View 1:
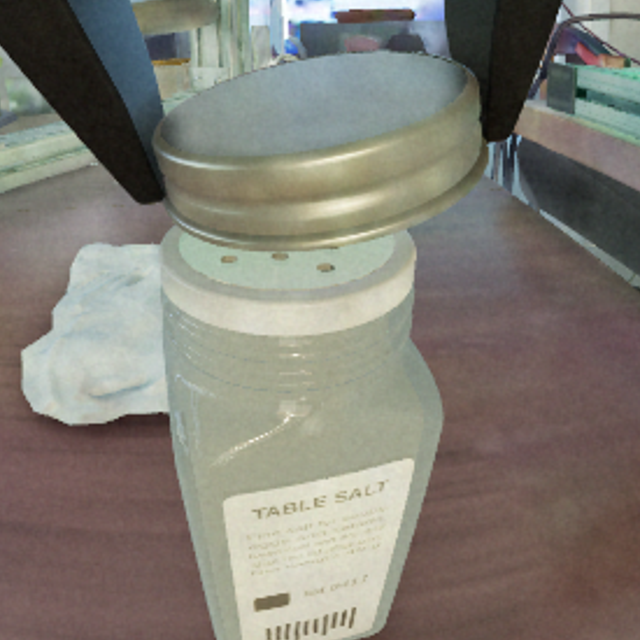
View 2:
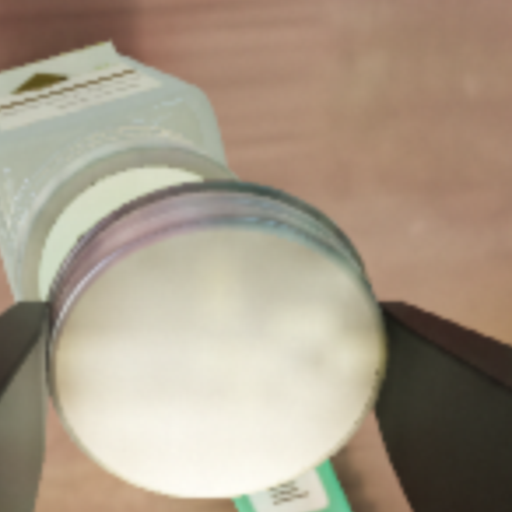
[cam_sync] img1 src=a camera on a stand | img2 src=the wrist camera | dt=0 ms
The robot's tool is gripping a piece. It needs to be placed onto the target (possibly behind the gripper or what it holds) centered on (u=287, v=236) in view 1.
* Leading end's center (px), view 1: (324, 163)
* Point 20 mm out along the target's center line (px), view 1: (285, 104)
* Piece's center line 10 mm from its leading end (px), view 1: (311, 95)
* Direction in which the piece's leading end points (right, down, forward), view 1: [0.21, 0.86, 0.46]
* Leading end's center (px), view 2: (206, 329)
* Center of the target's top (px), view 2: (149, 275)
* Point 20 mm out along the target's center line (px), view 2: (185, 330)
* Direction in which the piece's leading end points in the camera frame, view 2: [0.02, -0.46, 0.89]
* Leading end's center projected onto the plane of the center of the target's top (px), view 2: (182, 296)
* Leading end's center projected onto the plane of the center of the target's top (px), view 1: (323, 245)
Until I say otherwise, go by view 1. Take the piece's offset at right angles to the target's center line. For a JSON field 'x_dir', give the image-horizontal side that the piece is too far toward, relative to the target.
right
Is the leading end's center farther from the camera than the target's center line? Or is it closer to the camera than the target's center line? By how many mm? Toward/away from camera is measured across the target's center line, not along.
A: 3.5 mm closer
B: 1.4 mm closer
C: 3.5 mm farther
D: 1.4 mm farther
A
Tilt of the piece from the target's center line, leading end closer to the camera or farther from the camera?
Farther
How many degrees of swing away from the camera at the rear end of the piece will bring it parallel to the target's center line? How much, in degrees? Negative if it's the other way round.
8.4
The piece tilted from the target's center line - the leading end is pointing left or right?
Right
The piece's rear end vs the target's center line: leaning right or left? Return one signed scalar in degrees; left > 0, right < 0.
10.1
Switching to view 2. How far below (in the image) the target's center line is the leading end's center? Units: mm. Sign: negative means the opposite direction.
3.7
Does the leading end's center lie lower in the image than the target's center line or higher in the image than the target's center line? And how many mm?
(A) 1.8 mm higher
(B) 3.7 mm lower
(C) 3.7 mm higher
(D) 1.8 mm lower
B
